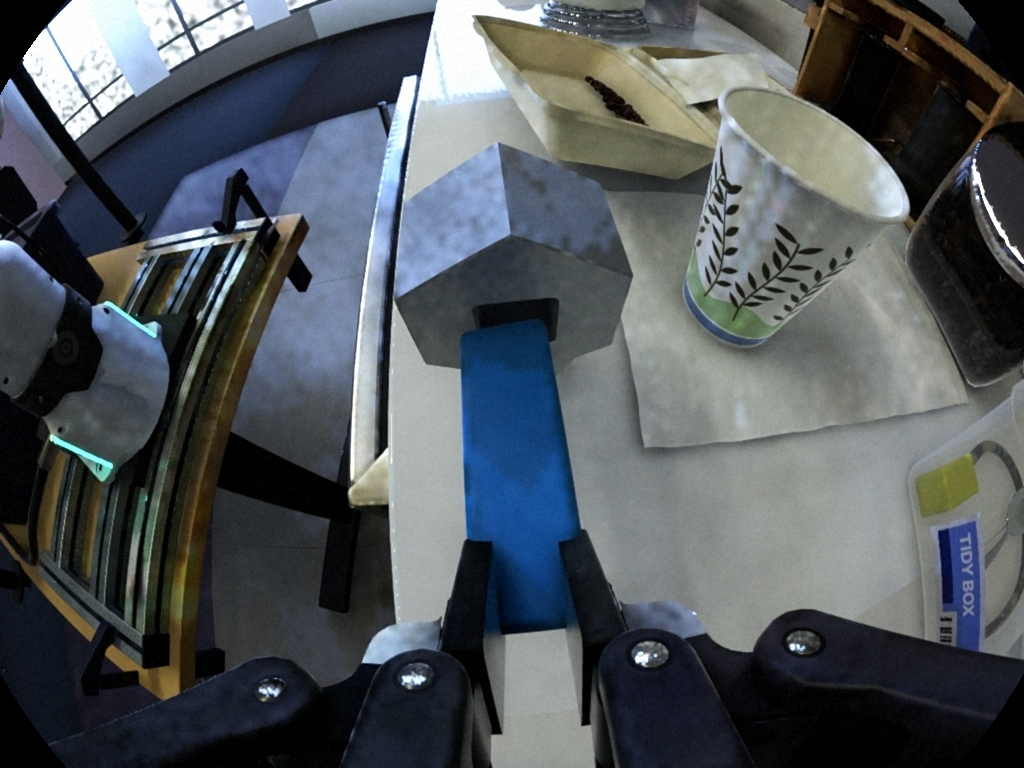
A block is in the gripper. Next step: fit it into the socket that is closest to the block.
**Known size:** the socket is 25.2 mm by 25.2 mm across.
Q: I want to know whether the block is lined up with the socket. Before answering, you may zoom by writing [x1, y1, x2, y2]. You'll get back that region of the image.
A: [250, 260, 680, 690]
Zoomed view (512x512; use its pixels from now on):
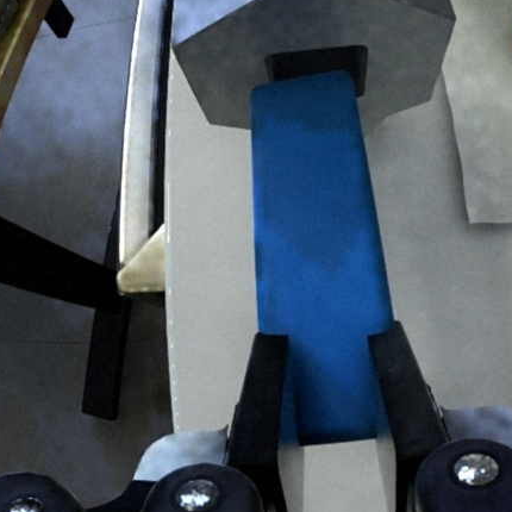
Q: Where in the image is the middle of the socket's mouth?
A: x=318, y=77
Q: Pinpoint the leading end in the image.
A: x=306, y=105
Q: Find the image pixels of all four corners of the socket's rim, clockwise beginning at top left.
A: x=262, y=54, x=369, y=43, x=364, y=97, x=274, y=106
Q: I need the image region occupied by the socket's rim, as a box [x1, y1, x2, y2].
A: [262, 43, 369, 106]
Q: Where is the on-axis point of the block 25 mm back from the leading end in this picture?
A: x=316, y=193
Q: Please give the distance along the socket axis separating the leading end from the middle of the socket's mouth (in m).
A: 0.008
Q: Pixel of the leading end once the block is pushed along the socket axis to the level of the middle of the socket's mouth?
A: x=304, y=78
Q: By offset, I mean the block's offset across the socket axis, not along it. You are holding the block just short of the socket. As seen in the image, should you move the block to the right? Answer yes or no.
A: Yes
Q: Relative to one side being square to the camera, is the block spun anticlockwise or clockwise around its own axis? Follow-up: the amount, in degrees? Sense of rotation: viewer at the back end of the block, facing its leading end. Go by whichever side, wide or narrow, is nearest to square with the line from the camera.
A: 5 degrees anticlockwise
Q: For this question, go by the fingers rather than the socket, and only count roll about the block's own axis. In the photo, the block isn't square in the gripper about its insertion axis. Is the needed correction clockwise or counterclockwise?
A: Clockwise
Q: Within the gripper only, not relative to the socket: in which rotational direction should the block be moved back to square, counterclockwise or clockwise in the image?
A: Clockwise
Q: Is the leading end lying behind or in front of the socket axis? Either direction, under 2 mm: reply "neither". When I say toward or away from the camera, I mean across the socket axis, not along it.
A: neither
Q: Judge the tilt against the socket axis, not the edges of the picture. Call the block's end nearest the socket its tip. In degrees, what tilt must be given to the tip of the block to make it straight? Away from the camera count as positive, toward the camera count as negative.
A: -10°
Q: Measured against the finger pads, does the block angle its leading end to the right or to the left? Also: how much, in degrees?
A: 1 degree left
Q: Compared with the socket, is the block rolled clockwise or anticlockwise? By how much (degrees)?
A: 5 degrees anticlockwise
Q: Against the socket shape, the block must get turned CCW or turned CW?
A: CW
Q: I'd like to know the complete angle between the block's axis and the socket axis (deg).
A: 10
